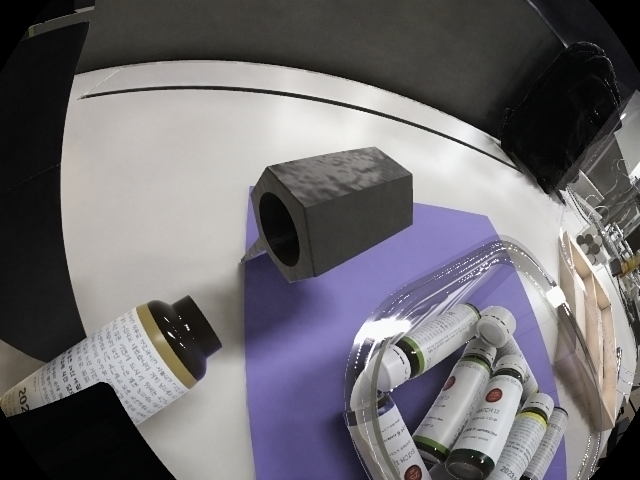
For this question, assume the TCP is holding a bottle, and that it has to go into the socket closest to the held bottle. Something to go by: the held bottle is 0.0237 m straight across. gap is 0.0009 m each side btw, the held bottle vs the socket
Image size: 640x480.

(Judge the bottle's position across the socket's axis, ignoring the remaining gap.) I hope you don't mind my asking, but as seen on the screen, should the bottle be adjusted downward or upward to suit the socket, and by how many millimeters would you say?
Upward, 15.5 mm

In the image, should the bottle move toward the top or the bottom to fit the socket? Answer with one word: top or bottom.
top

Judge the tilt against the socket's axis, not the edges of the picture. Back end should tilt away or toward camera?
away

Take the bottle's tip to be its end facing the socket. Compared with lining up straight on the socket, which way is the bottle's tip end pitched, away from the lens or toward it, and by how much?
Away from the lens, 7°

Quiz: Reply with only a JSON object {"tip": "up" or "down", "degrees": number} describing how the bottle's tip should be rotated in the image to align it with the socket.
{"tip": "down", "degrees": 7}

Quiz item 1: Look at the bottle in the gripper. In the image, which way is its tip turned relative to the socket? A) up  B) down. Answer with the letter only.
A

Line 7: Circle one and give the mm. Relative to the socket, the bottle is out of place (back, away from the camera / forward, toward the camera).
Forward, toward the camera, 7.7 mm

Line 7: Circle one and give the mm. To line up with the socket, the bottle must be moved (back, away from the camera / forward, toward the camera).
Back, away from the camera, 7.7 mm
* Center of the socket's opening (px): (277, 230)
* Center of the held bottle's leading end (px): (204, 321)
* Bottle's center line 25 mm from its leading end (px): (126, 371)
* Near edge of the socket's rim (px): (292, 219)
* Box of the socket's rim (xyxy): [259, 192, 299, 266]
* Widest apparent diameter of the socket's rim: 79 px
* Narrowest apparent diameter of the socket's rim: 31 px
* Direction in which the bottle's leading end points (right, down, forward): [0.66, -0.42, 0.62]
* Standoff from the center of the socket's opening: 32.5 mm
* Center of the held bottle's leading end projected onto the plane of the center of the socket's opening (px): (306, 272)
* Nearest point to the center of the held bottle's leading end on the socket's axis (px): (181, 268)
